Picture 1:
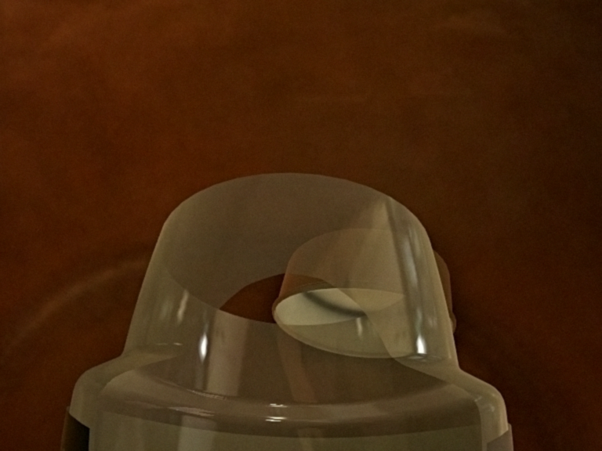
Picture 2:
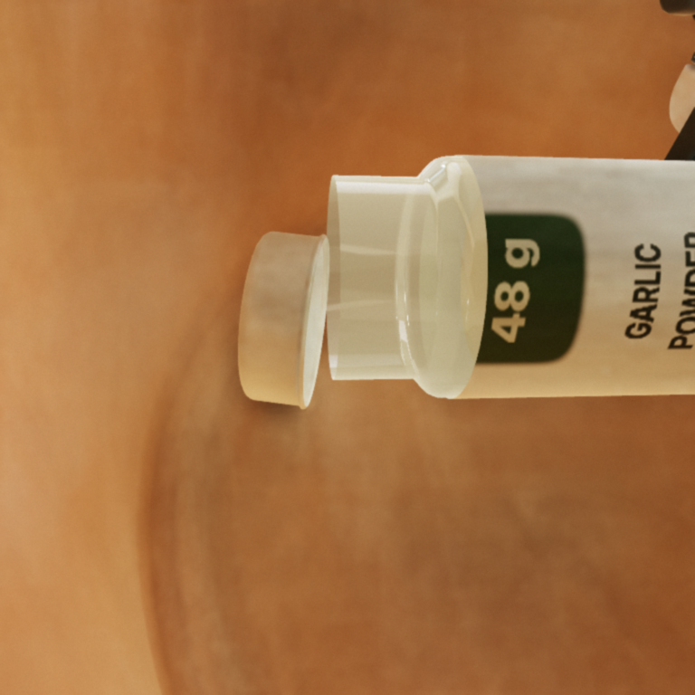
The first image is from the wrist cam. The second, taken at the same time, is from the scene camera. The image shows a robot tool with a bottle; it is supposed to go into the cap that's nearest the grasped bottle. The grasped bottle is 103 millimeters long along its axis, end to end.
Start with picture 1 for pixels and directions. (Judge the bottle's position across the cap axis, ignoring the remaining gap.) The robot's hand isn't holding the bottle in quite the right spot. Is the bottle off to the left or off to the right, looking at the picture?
It's off to the left.

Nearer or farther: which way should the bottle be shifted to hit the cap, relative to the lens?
Farther

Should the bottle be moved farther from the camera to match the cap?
Yes

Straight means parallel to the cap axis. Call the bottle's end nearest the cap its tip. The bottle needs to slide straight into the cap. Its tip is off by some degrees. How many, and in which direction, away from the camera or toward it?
1.5 degrees, toward the camera.

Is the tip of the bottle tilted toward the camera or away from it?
toward

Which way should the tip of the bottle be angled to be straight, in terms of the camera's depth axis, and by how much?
Away from the camera, 1.5°

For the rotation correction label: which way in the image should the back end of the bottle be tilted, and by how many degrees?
Left, 10.8°

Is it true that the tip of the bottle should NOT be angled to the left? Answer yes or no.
yes
